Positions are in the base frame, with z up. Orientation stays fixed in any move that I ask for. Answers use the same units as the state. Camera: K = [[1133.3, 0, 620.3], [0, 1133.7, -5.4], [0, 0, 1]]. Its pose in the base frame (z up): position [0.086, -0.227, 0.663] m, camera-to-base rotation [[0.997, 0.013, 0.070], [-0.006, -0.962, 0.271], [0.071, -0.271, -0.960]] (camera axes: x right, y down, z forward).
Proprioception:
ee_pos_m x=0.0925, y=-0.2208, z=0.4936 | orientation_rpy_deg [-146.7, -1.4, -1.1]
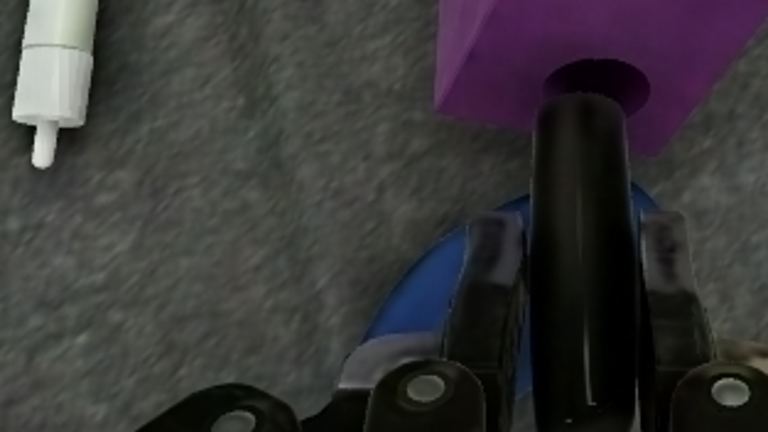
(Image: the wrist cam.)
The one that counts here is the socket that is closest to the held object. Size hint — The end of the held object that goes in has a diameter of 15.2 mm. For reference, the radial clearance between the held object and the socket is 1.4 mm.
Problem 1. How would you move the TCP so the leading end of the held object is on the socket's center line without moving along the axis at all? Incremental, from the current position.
x=0.0030, y=-0.0009, z=-0.0020
